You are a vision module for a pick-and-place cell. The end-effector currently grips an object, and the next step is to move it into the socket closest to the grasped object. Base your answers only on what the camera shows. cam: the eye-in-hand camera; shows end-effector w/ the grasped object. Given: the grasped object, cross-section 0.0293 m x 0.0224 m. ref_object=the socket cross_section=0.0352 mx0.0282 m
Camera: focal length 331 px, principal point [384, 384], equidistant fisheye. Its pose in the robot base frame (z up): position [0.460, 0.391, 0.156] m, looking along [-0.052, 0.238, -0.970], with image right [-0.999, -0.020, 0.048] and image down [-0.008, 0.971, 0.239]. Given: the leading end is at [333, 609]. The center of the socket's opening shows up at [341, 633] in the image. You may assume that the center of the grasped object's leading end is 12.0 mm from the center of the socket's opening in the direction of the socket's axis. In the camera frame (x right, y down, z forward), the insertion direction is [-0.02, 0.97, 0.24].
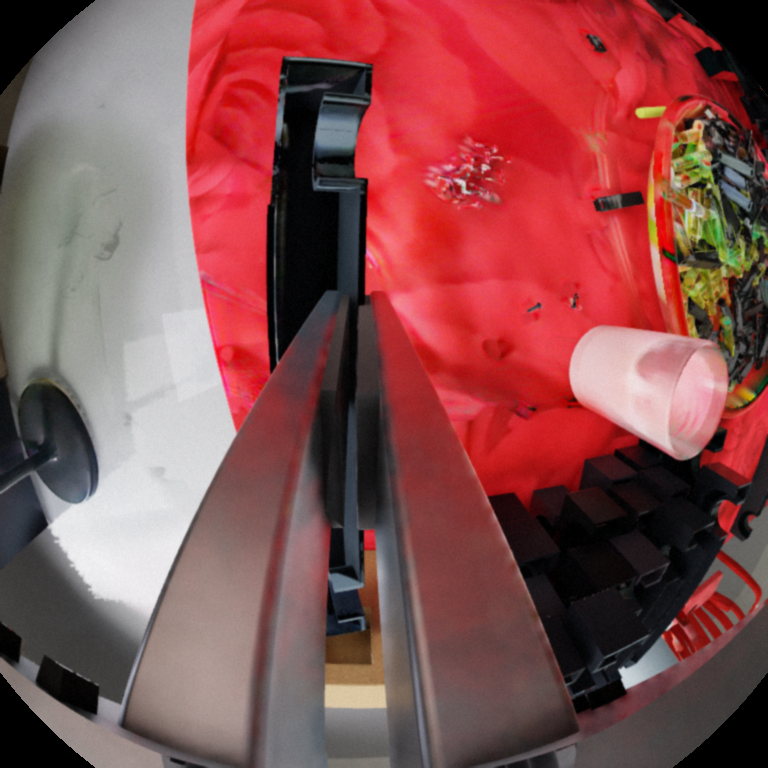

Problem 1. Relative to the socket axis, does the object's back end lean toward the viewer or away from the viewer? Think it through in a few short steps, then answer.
Leading end at [333, 609]
50 mm back along its center line: [324, 537]
If it were straight, that would be at [324, 530]
The difference has a component of 6.4 px toward the viewer
At about 1.67 px/mm, that's 6.4 / 1.67 = 3.8 mm
Its back end leans asin(3.8 / 50) = 4° that way, so its leading end points away from the viewer
Answer: toward

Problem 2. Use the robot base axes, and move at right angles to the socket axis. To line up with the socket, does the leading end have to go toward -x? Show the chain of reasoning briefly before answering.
Move to the right ≈ 2.1 mm, along [-0.99, 0.00, -0.15]
Move away from the viewer ≈ -6.8 mm, along [0.15, 0.00, -0.99]
x: 2.1 × -0.99 + -6.8 × 0.15 = -3.1 mm
Answer: yes

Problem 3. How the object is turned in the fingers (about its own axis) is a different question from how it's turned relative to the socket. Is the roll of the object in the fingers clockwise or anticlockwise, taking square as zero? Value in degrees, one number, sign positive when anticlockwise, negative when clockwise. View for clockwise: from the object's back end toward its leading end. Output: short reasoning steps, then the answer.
Across its leading end, its midline runs from [309, 613] to [357, 605]
Square in the fingers, that would run from [309, 608] to [357, 609]
So it's rolled about 14° anticlockwise
Answer: 14

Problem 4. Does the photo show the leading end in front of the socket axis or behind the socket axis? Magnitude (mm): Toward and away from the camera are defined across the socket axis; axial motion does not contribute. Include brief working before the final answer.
Leading end at [333, 609], socket at [341, 633]
Gap along the axis ≈ 12.0 mm
Pushed straight in, it lands at [335, 623]
Its miss has a component of 11.0 px away from the viewer
Scale that way ≈ 1.6 px/mm
Offset = 11.0 / 1.6 = 6.9 mm
Answer: behind, 6.9 mm

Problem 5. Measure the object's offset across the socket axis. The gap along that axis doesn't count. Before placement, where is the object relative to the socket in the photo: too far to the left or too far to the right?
It's too far to the left.

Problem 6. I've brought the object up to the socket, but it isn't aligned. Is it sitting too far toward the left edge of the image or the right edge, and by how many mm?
The left edge, 2.1 mm

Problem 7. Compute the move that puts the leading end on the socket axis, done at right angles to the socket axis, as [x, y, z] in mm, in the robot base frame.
[-3.1, 0.0, 6.5]

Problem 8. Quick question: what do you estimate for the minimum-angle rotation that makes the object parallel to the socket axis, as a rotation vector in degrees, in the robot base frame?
[4, 0, 0]

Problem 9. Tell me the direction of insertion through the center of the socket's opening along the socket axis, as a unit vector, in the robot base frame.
[0.00, 1.00, 0.00]

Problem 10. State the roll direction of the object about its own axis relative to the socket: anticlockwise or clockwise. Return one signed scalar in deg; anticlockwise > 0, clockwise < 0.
15

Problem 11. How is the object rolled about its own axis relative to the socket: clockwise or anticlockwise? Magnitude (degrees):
anticlockwise, 15°

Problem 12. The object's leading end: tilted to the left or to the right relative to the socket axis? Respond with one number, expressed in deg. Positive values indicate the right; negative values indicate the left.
0

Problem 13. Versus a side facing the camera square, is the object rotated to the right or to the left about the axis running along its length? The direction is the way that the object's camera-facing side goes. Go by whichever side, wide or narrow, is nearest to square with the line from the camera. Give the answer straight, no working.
right

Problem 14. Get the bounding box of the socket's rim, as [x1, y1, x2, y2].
[307, 605, 372, 664]

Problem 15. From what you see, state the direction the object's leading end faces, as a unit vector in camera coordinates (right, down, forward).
[-0.03, 0.95, 0.31]
